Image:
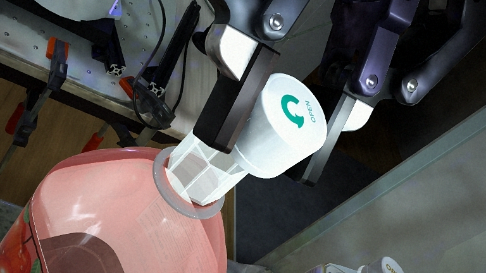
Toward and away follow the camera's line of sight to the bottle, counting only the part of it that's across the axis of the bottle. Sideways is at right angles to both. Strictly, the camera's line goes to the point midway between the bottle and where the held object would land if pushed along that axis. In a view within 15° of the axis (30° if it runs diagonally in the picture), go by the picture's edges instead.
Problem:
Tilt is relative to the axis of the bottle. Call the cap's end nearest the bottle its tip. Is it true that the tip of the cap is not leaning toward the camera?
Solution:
Yes
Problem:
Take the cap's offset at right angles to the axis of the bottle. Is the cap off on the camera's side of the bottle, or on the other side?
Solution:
the other side
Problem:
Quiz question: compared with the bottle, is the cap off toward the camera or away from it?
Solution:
Away from it
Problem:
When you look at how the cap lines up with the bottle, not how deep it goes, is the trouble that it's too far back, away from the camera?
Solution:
Yes
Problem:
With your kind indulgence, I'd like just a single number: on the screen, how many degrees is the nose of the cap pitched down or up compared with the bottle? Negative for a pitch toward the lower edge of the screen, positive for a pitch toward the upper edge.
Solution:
+5°
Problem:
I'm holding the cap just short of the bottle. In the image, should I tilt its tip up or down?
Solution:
Down
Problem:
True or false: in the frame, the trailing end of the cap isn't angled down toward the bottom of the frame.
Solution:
False
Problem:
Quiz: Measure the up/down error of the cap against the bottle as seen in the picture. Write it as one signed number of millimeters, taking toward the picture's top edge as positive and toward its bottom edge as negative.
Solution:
-5.8 mm
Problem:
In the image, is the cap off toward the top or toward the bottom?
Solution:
Bottom
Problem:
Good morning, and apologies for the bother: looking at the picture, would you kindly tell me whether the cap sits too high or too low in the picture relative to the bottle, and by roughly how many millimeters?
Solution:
Too low, by 5.8 mm
